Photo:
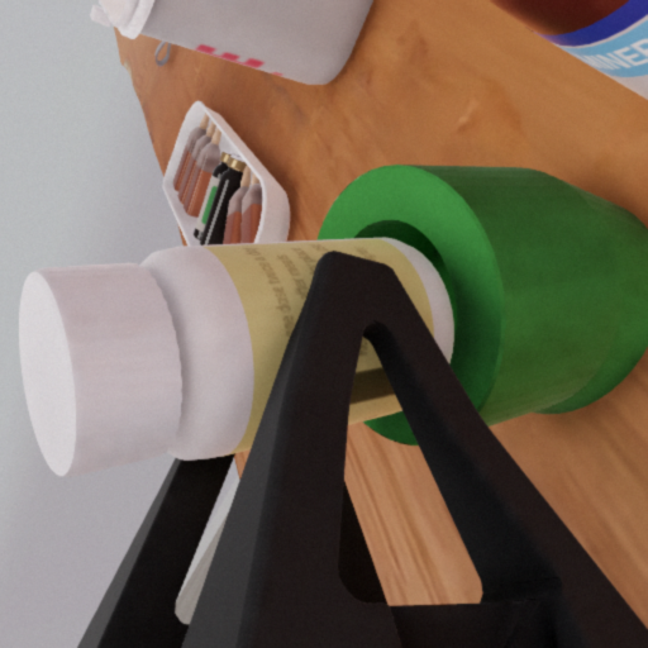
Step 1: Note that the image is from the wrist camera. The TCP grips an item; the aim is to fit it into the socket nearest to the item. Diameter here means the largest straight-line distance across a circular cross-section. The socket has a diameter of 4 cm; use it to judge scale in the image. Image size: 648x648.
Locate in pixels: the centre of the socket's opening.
[390, 308]

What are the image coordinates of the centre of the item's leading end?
[397, 322]

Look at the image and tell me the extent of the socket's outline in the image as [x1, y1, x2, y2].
[336, 220, 456, 395]

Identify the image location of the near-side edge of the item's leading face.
[457, 314]

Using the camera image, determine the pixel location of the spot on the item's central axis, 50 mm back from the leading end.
[189, 353]

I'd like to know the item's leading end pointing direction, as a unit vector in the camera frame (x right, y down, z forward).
[0.81, -0.11, 0.58]

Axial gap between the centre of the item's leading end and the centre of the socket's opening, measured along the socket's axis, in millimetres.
1 mm

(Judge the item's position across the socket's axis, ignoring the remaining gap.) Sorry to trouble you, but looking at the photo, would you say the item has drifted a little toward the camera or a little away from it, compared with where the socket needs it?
toward

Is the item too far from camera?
No

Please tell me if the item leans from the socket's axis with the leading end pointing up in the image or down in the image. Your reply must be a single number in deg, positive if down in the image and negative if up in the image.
1

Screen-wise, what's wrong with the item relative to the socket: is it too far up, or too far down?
It's too far down on the screen.

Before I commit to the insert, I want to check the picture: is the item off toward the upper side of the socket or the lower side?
It's off toward the lower side in the picture.
